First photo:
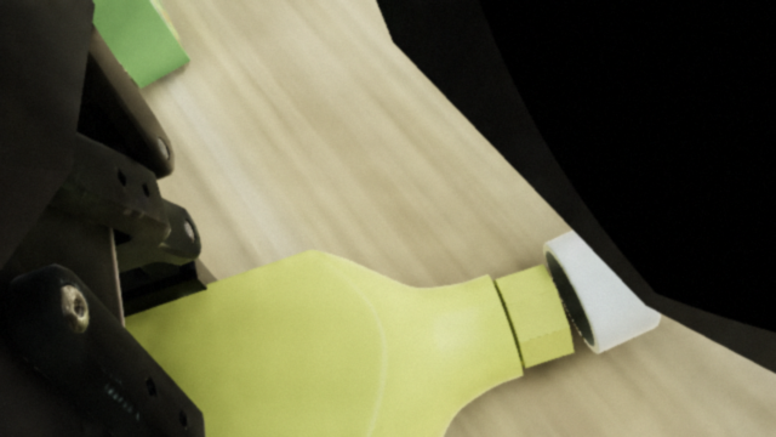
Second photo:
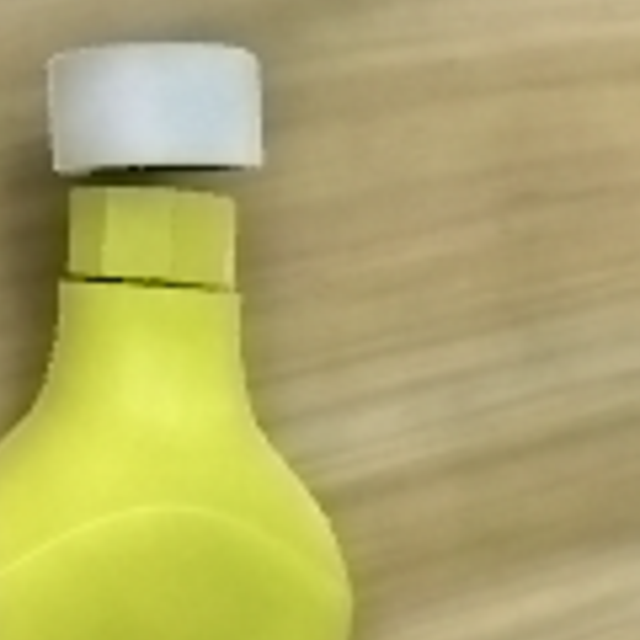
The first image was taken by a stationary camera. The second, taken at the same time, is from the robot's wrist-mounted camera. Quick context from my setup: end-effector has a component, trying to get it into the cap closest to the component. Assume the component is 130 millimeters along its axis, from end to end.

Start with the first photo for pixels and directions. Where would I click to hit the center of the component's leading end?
[556, 307]
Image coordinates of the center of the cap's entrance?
[570, 298]
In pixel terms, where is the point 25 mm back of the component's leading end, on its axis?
[451, 343]
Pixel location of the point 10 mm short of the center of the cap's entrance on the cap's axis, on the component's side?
[529, 317]
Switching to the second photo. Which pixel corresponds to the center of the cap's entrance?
[158, 168]
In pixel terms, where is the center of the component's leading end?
[155, 194]
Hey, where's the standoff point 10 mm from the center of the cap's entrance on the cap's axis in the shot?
[162, 244]
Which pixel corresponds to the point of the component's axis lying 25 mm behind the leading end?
[147, 383]
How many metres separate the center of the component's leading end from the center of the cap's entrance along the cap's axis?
0.0034 m
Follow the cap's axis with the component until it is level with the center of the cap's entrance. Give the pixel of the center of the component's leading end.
[154, 168]
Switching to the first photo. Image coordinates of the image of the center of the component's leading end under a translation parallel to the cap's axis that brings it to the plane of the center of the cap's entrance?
[569, 301]
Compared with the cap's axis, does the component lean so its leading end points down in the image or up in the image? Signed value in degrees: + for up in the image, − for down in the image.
-6.2
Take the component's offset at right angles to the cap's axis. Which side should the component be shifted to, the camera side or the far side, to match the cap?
The camera side, 2.1 mm.
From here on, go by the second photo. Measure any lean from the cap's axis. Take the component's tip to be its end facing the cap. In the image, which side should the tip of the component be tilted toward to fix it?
Left
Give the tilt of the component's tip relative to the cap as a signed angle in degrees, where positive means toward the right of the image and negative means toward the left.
+4.9°
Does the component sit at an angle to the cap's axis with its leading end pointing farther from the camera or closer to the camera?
Farther
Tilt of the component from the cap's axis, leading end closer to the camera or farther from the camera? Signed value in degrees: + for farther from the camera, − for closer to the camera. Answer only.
4.0
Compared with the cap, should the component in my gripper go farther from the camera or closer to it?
It should go closer to the camera.
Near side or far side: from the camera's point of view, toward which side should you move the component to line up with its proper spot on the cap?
Near side
